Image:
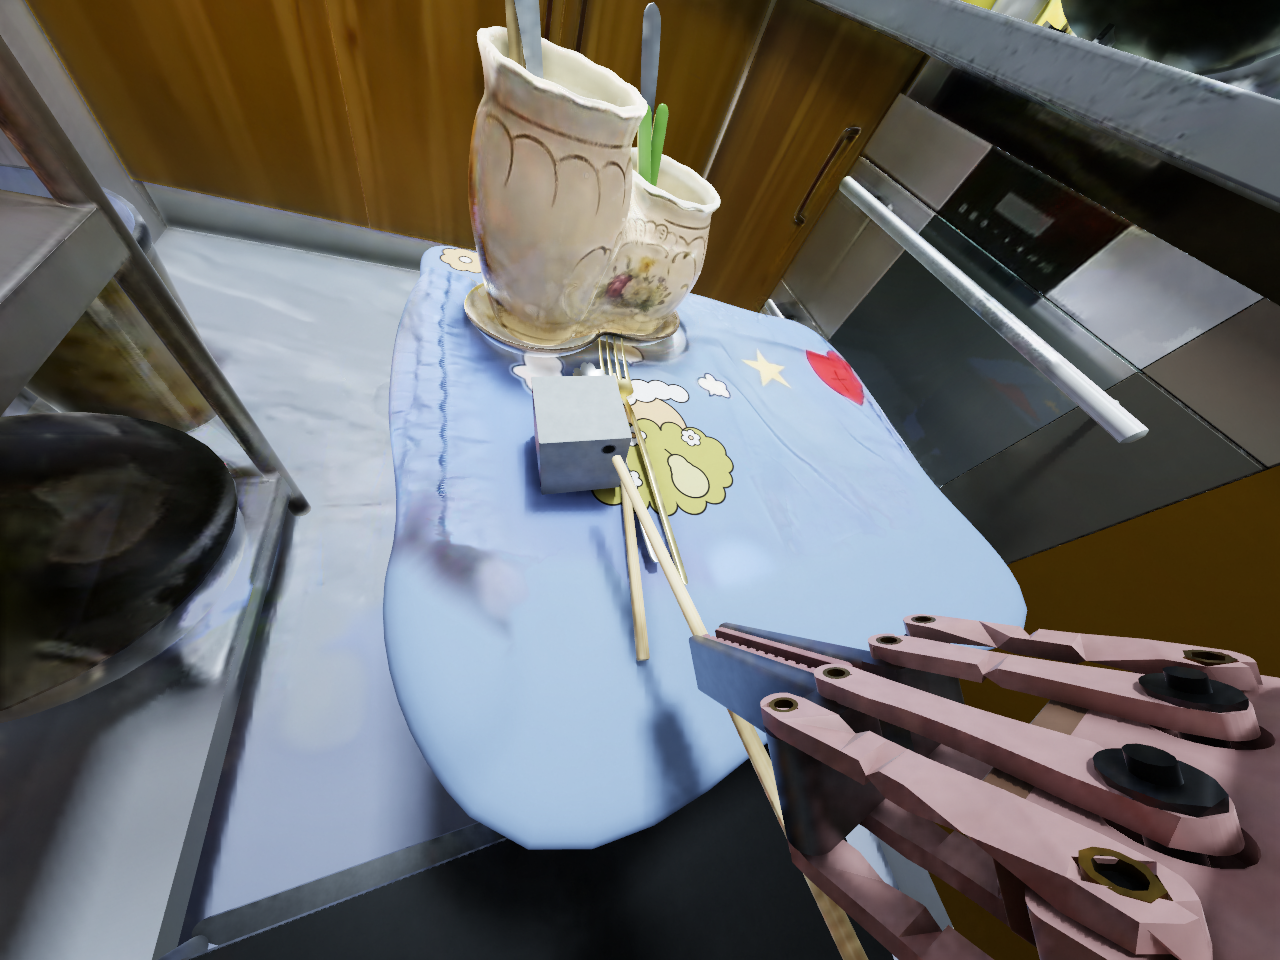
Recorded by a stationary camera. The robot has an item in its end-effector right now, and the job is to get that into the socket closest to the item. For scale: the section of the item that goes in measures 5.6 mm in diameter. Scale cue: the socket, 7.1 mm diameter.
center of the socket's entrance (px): (608, 449)
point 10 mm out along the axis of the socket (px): (612, 463)
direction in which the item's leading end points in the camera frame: [-0.39, -0.78, 0.48]
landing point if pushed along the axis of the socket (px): (612, 442)
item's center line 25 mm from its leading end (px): (633, 494)
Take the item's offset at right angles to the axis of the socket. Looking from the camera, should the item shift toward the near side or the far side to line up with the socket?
Far side
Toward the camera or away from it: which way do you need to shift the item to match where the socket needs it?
Away
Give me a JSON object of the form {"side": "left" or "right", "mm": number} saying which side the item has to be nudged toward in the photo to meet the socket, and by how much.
{"side": "left", "mm": 3}
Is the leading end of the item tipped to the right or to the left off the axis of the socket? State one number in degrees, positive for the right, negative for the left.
-10
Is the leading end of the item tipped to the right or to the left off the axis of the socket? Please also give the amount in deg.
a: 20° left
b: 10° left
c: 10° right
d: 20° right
b
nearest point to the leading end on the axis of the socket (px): (612, 464)
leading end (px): (615, 457)
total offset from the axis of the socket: 6 mm
